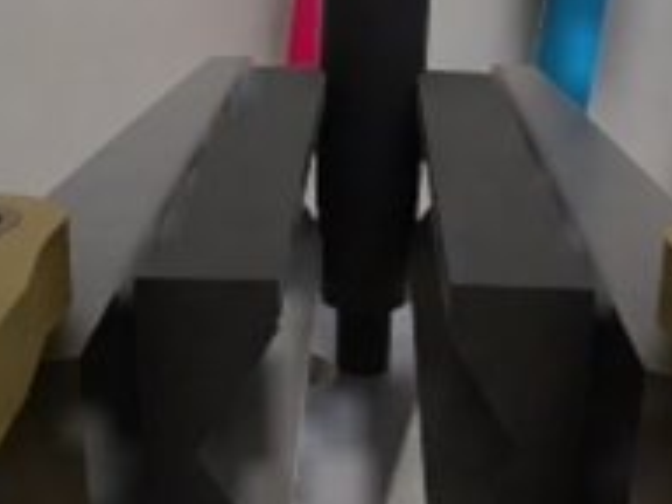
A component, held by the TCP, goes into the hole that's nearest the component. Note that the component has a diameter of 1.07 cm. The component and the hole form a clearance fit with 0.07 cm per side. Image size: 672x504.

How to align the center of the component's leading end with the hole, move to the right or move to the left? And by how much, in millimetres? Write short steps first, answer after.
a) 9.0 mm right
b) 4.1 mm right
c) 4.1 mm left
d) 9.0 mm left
Leading end at (362, 366), hole at (277, 366)
Gap along the axis ≈ 0.8 mm
Pushed straight in, it lands at (361, 373)
Its miss has a component of 85.0 px to the right
Scale that way ≈ 9.42 px/mm
Offset = 85.0 / 9.42 = 9.0 mm
Answer: d
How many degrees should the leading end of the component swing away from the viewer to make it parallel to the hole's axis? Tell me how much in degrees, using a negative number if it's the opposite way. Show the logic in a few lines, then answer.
If it were straight, the component would be seen about 69° from end-on
It's seen about 68° from end-on
Its tail end leans 69 - 68 = 1° toward the viewer, so its leading end points away from the viewer
Answer: -1
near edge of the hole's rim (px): (273, 388)
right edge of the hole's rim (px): (334, 371)
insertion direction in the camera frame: [-0.14, 0.89, 0.43]
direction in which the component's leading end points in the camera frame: [-0.06, 0.89, 0.44]
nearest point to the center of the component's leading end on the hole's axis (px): (277, 359)
